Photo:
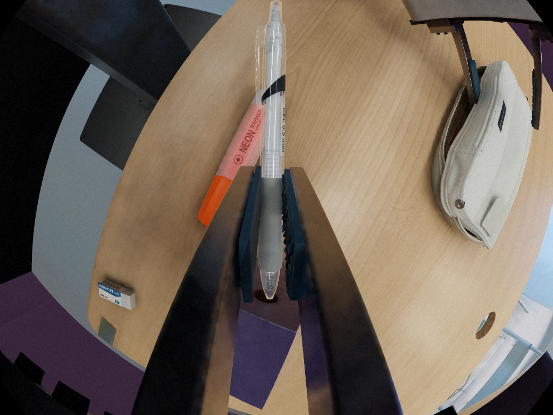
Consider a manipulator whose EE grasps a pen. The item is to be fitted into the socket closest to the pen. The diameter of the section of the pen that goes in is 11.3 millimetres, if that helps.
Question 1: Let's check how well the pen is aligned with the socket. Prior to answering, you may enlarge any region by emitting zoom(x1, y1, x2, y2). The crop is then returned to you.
zoom(210, 220, 340, 350)
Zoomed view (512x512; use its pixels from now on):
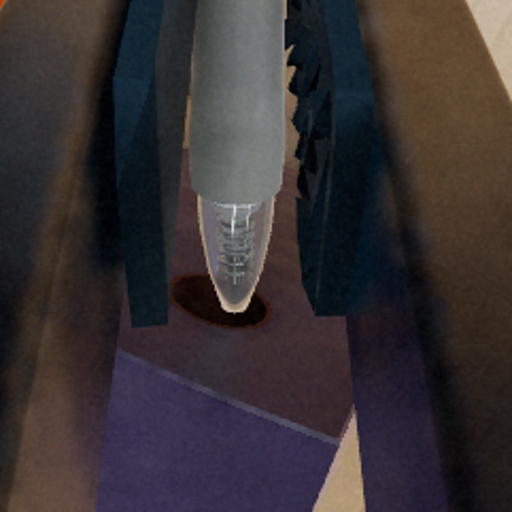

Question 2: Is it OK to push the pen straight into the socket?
Not yet. Swing the pen's rear end 13.4° right and 8.0° away from the camera, pivoting on its leading end. Shift the pen 2.1 mm left and 3.7 mm away from the camera. Then push it straight in.

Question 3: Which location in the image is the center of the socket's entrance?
(219, 300)

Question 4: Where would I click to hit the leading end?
(234, 305)

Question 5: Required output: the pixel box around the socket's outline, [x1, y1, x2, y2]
[171, 276, 267, 326]

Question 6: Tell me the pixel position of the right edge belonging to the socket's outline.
(266, 314)

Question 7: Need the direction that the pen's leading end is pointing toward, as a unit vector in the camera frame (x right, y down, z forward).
[-0.02, 0.98, 0.20]

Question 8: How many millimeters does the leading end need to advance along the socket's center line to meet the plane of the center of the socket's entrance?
1.8 mm

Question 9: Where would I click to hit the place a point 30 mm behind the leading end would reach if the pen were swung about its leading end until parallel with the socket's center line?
(299, 88)

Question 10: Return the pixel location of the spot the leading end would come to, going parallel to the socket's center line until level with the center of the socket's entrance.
(231, 317)

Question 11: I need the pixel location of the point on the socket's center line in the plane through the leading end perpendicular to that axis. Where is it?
(222, 289)
